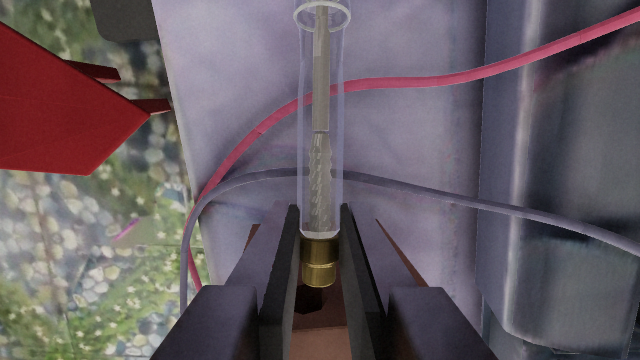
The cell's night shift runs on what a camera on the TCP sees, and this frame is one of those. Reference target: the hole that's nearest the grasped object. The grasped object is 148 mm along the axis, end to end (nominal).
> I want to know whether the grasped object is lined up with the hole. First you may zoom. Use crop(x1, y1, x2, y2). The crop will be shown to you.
crop(170, 90, 420, 340)
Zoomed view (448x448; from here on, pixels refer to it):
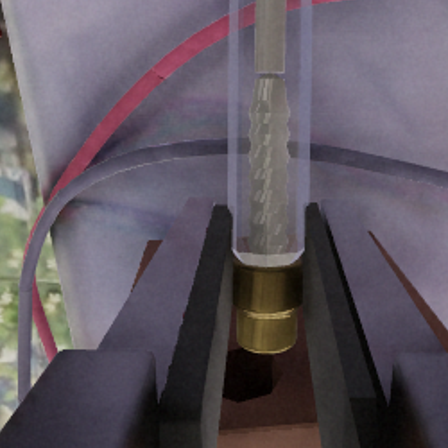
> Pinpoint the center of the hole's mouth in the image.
(242, 372)
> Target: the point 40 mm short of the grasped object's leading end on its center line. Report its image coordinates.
(269, 80)
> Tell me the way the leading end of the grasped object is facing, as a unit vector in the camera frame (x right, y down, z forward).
[-0.01, 1.00, 0.07]
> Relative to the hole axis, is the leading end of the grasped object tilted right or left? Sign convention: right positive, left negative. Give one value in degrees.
-1
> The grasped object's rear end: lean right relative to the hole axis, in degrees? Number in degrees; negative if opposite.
+1
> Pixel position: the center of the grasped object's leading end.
(266, 344)
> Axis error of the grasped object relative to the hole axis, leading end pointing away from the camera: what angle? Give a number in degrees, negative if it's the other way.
-10
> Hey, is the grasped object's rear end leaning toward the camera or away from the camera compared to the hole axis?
Away
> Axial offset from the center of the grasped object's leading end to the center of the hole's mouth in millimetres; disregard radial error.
8.6 mm
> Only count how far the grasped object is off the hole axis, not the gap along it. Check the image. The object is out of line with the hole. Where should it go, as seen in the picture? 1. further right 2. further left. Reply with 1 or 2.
2
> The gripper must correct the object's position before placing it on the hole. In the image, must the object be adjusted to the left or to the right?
To the left
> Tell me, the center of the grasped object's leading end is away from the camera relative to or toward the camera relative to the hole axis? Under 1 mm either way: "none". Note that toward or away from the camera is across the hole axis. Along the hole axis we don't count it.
Toward
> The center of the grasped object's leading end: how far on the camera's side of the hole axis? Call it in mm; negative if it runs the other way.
+4.8
